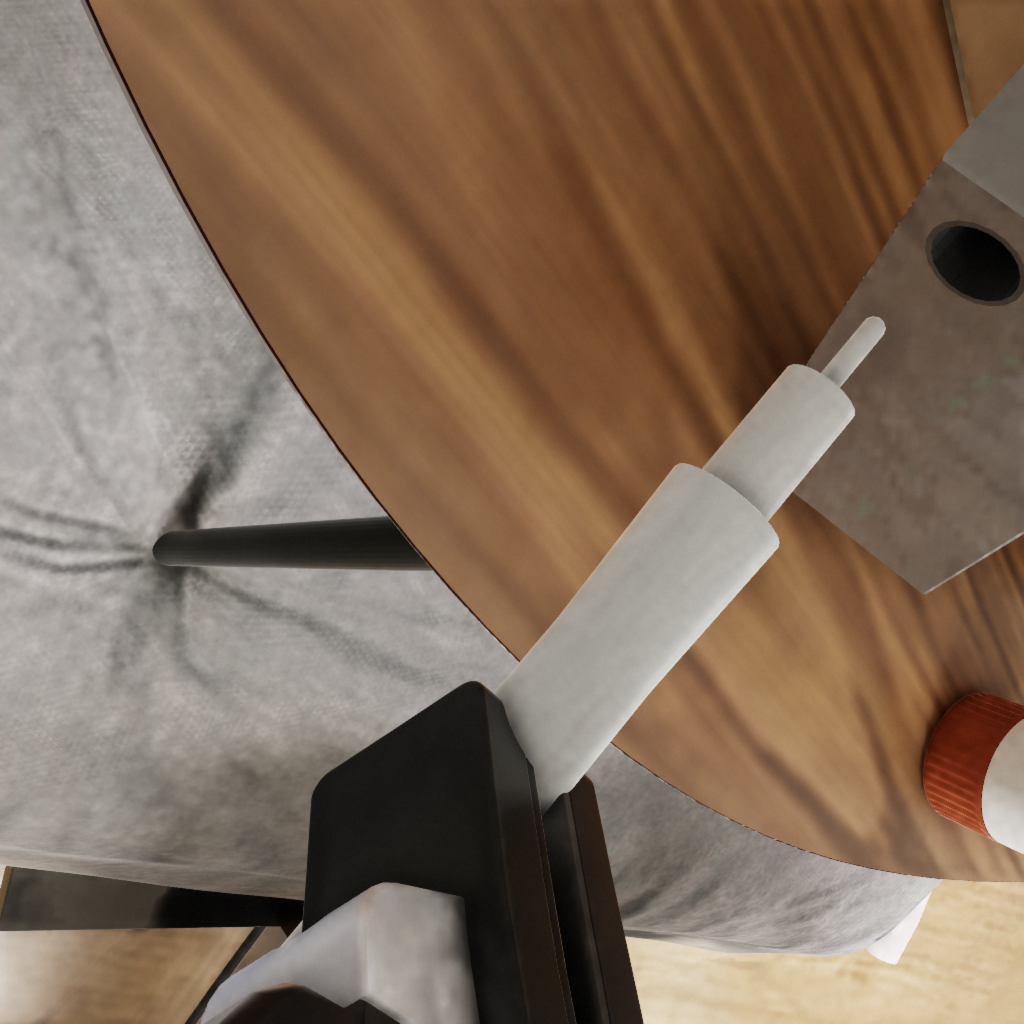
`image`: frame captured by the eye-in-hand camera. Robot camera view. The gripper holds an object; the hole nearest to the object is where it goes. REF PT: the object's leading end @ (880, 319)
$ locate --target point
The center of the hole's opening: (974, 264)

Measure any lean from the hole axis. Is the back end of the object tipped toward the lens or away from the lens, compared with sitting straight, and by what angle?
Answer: Away from the lens, 7.4°
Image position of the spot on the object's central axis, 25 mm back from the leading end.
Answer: (727, 504)
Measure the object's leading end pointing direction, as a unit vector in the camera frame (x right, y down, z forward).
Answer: [0.65, -0.75, 0.13]
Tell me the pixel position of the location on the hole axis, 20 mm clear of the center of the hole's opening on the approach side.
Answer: (864, 395)
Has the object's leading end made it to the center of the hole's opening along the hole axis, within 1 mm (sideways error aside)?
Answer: no
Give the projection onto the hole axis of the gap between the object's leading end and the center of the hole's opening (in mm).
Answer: 12
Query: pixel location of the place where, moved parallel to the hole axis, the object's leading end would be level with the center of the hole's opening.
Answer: (946, 242)
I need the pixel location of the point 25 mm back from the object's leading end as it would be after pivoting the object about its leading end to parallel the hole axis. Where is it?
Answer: (731, 493)
